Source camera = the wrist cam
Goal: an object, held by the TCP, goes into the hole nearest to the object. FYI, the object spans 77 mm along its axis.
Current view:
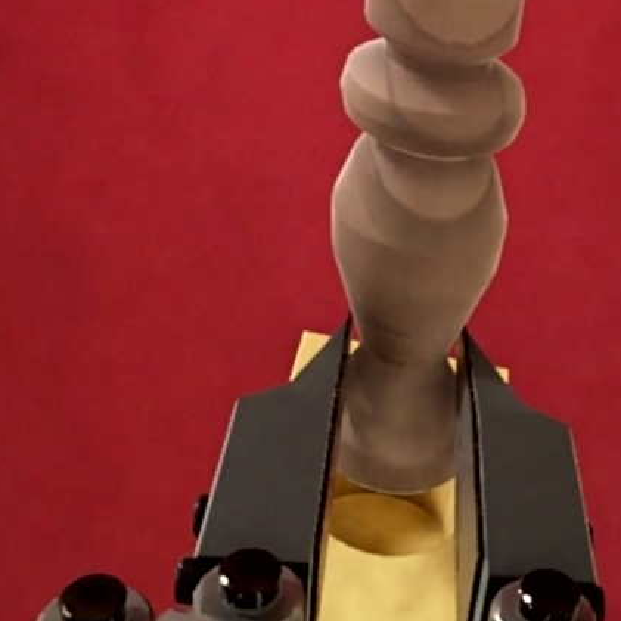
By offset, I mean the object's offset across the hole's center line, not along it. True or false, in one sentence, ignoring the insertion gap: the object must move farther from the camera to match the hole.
True, it must move farther from the camera.
